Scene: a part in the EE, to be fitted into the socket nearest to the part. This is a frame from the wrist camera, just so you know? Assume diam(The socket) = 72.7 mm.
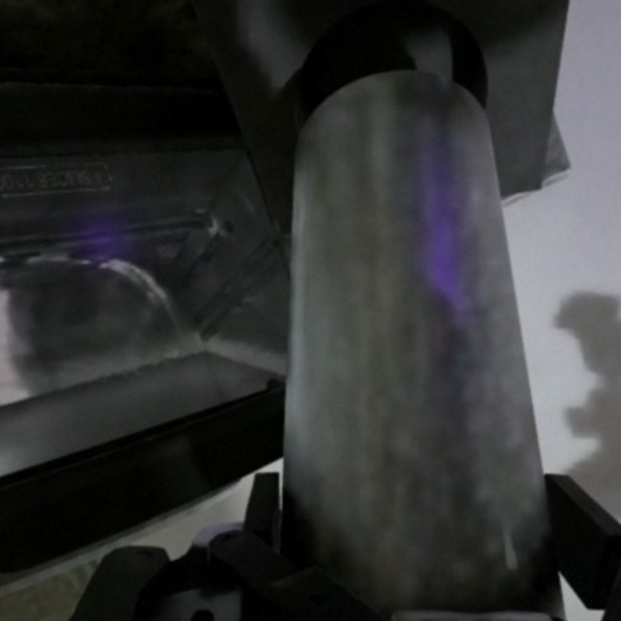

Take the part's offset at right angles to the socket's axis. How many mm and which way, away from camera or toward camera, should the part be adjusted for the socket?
2.9 mm toward the camera.
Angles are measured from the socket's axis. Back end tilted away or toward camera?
away
